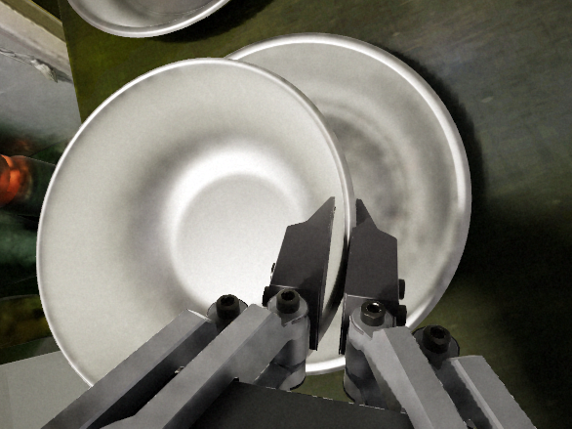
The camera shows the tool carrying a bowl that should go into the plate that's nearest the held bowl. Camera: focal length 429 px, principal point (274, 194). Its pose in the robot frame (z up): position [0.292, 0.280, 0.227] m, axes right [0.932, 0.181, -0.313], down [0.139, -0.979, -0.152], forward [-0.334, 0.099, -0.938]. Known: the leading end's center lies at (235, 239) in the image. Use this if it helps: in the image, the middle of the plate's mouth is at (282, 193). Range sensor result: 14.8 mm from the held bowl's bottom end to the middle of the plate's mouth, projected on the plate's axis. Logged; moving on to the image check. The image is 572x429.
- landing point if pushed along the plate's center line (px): (247, 241)
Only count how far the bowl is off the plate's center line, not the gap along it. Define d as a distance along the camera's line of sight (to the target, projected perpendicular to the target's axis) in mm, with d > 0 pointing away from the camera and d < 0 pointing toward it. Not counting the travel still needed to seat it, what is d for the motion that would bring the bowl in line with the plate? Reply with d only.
-10
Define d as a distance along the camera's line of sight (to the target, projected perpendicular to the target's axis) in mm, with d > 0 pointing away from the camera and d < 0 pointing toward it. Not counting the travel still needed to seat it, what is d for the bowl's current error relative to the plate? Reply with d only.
10
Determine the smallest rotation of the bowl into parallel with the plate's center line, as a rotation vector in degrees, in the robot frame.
[3, 2, 0]
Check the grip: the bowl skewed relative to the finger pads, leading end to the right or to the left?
right
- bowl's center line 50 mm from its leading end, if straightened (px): (178, 231)
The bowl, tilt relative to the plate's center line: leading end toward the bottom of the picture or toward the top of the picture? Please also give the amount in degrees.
down, 2.4°
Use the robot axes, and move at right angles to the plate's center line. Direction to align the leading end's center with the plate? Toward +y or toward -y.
+y
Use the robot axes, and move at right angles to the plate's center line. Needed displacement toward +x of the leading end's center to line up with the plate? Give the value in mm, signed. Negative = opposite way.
13
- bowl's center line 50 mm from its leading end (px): (174, 224)
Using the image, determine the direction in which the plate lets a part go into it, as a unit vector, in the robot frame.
[0.00, 0.00, -1.00]
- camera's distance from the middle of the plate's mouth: 20.7 cm
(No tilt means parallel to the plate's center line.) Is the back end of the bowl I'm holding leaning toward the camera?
No.
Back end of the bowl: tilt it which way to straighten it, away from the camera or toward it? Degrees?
Toward the camera, 2.6°
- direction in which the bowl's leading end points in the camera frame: [0.34, 0.20, 0.92]
